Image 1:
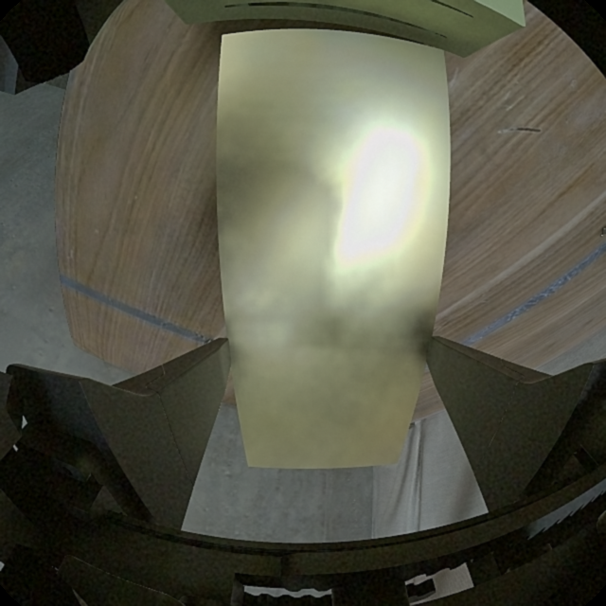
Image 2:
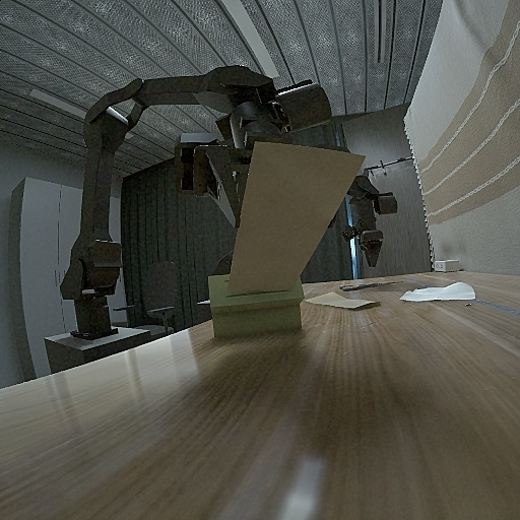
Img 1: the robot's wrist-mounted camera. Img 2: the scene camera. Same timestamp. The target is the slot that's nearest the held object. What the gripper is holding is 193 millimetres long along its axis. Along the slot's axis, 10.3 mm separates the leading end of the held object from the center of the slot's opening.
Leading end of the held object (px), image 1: (337, 30)
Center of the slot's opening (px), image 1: (340, 8)
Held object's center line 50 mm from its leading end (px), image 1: (339, 156)
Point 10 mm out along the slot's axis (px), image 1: (337, 29)
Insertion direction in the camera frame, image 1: [0.10, -0.90, -0.43]
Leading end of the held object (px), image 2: (260, 290)
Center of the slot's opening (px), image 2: (259, 292)
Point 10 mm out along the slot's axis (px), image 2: (260, 289)
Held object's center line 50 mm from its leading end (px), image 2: (269, 268)
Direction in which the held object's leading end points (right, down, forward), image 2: [-0.18, 0.56, 0.81]
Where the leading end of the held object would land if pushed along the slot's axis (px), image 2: (259, 293)
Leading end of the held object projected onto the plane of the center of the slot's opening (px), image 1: (339, 9)

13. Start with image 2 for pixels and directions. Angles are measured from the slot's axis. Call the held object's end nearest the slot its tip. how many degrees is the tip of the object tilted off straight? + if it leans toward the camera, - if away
+7°

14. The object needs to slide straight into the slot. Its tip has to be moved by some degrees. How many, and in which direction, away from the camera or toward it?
7 degrees, away from the camera.

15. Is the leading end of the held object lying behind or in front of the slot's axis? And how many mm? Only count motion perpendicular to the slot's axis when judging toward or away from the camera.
In front, 0.7 mm

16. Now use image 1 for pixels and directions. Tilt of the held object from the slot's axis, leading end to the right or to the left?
Left

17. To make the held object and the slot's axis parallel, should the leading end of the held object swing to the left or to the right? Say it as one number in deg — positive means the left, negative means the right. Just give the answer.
-6
